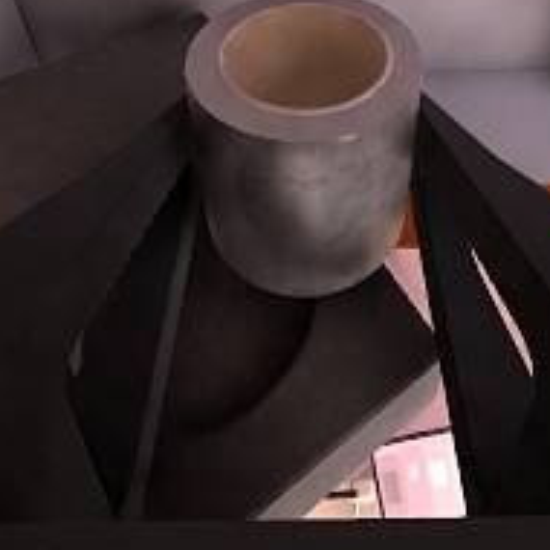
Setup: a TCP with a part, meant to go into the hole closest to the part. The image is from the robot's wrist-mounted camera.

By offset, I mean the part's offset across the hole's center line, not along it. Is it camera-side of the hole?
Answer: No.

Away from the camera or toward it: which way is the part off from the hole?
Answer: away

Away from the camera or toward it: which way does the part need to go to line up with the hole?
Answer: toward

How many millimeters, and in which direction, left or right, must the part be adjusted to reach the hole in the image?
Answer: 26 mm, left

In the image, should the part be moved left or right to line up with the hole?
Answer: Left

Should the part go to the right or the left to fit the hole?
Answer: It should go to the left.

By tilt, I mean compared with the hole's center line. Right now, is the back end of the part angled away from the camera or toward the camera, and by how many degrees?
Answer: Away from the camera, 3 degrees
